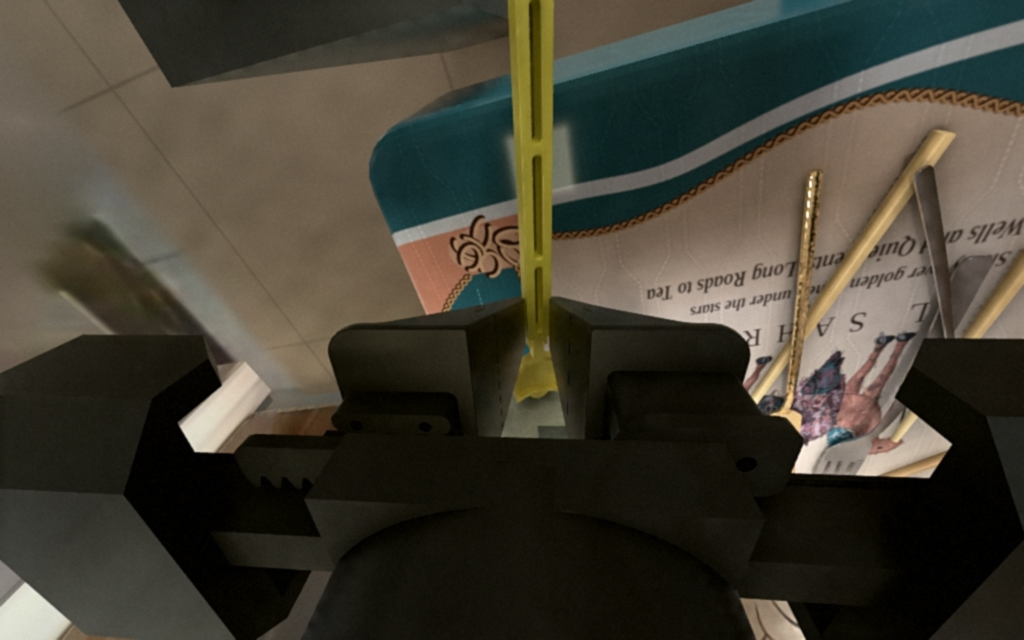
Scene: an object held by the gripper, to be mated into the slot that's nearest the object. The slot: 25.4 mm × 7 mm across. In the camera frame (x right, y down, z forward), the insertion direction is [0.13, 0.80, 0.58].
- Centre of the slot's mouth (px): (566, 432)
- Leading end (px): (537, 394)
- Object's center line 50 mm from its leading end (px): (535, 301)
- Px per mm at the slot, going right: 2.4
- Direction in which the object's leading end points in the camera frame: [0.06, 0.80, 0.60]
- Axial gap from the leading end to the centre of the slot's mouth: 8.3 mm
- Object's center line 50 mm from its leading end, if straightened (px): (525, 300)
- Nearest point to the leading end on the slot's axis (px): (566, 419)
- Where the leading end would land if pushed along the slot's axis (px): (539, 406)
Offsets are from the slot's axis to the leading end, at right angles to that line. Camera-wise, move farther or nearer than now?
Nearer
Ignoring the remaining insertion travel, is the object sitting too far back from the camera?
Yes.
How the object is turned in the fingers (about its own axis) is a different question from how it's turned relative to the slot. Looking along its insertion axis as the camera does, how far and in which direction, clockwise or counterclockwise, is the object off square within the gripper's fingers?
It's 21° counterclockwise off square in the fingers.
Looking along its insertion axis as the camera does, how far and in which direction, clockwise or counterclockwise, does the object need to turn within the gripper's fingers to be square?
It needs to turn 21° clockwise in the fingers.
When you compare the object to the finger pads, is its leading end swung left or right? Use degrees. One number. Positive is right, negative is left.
0
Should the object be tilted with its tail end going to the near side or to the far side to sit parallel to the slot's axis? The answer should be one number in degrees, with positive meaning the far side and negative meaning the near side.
+1
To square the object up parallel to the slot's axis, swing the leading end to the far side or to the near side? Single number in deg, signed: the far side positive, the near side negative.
-1
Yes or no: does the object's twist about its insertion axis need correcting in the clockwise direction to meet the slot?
Yes
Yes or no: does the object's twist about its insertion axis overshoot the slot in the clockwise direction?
No
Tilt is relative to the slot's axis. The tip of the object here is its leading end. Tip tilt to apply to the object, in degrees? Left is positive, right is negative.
-4°
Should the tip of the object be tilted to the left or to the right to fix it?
The tip should be tilted to the right.
